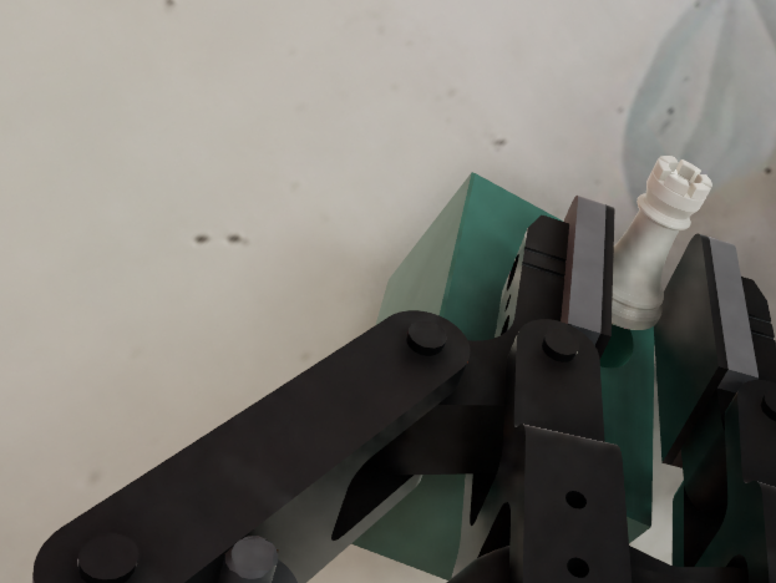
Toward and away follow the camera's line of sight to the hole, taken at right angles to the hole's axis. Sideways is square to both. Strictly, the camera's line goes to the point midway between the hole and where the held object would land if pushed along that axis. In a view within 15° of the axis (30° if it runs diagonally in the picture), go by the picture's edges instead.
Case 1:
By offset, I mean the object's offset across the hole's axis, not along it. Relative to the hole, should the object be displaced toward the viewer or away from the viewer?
Away from the viewer
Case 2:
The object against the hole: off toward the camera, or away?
toward the camera
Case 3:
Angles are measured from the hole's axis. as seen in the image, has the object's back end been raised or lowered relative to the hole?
it's been raised.
